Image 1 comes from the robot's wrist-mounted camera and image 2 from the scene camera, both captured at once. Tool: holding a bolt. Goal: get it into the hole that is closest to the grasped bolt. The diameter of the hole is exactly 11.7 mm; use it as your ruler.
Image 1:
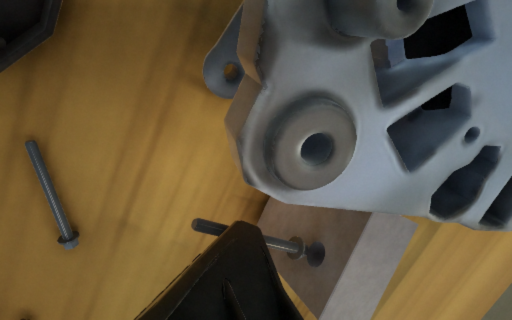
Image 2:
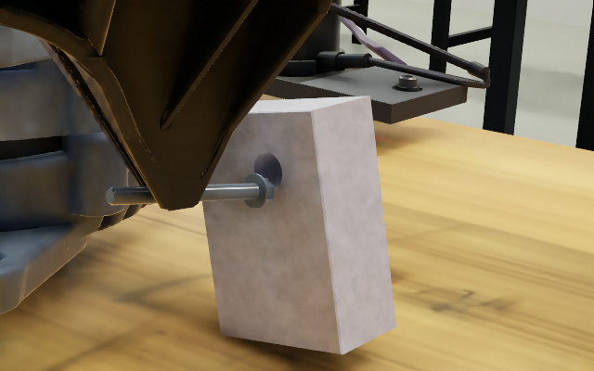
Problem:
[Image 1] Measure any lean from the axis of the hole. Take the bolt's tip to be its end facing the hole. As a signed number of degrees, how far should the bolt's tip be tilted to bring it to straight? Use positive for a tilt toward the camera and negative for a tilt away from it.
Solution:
+10°
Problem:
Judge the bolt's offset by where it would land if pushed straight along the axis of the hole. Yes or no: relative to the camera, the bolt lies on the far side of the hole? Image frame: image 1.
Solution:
Yes
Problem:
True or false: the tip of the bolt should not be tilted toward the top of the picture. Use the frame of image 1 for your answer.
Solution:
True
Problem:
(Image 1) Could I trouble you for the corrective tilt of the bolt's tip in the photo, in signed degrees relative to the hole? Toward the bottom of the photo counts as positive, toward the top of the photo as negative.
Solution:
+3°
